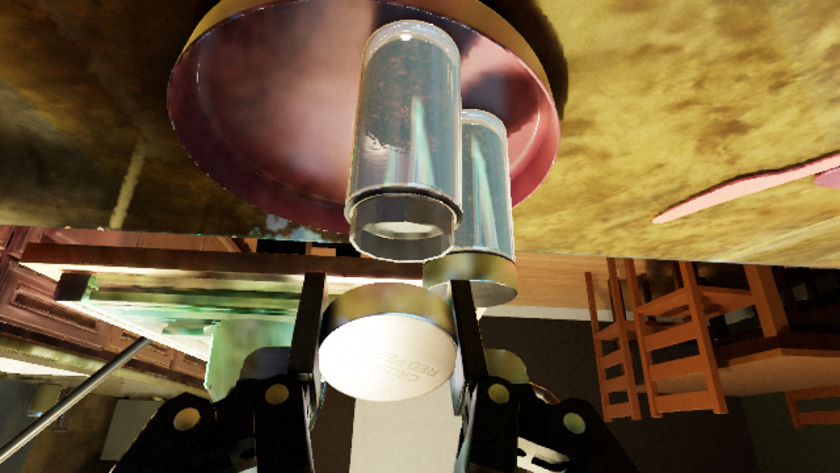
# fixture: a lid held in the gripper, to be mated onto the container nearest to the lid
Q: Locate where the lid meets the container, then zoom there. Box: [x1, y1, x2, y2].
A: [260, 190, 480, 410]
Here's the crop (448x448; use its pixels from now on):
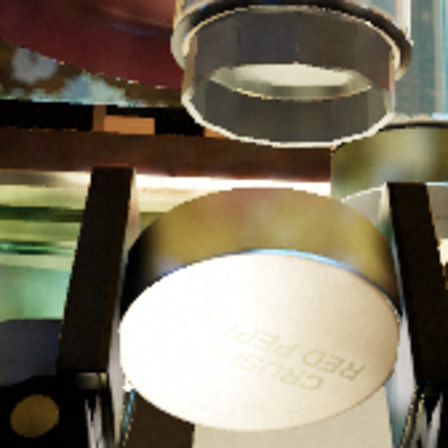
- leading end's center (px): [261, 284]
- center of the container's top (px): [289, 108]
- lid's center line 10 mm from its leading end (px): [261, 337]
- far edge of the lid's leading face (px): [260, 367]
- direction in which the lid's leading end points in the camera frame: [-0.06, -0.61, 0.79]
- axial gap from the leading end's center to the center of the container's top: 31 mm
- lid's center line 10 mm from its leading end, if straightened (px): [257, 349]
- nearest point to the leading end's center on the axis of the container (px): [280, 287]
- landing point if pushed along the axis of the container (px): [272, 103]

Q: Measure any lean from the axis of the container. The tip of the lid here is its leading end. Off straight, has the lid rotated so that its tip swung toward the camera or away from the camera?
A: Away from the camera

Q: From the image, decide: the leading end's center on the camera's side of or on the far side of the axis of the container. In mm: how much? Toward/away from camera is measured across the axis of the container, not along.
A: 2 mm to the camera's side

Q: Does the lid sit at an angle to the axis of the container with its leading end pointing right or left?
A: left
